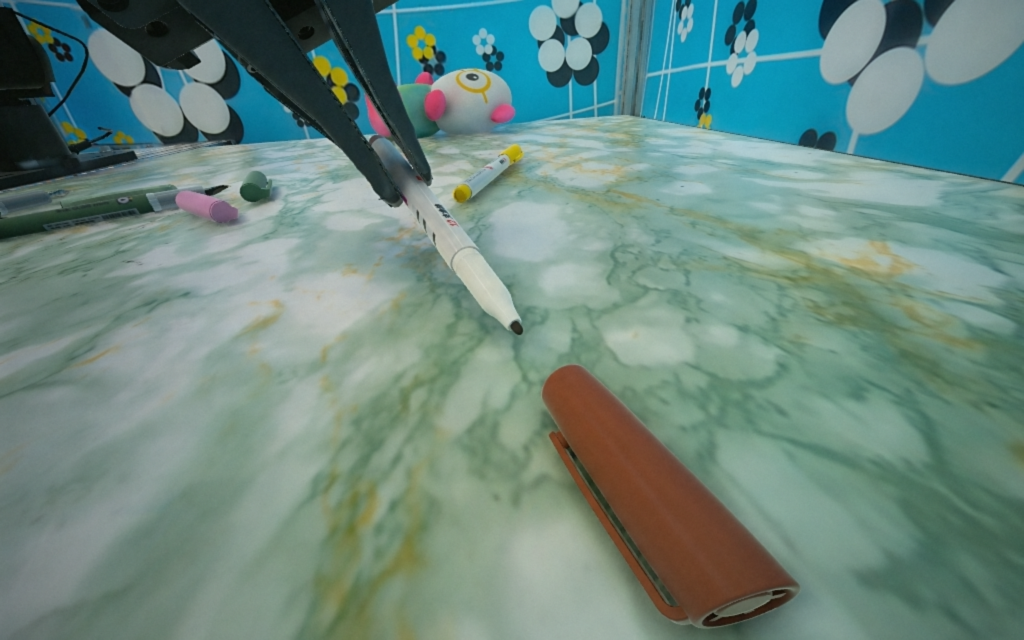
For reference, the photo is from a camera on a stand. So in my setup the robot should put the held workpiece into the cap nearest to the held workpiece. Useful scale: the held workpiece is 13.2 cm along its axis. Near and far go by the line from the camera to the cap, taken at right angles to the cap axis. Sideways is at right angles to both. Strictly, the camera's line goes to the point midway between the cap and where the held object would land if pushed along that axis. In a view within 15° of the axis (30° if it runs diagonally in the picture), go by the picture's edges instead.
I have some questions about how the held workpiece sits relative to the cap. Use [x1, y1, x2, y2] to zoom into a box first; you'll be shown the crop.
[440, 260, 610, 430]
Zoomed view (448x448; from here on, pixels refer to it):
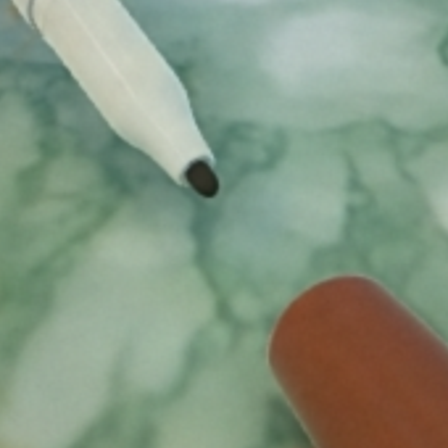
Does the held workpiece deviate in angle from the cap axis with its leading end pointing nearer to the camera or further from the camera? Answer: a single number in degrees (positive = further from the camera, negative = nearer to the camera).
15.3
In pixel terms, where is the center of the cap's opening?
(329, 333)
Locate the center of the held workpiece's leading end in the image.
(214, 194)
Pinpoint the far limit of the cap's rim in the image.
(356, 365)
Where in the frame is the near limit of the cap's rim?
(301, 298)
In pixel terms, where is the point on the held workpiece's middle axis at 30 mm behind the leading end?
(79, 15)
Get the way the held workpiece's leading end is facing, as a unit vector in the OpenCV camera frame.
[0.47, 0.62, -0.62]
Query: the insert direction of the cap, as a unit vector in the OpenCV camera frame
[0.38, 0.46, -0.81]
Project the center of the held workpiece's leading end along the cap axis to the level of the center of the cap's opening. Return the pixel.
(326, 331)
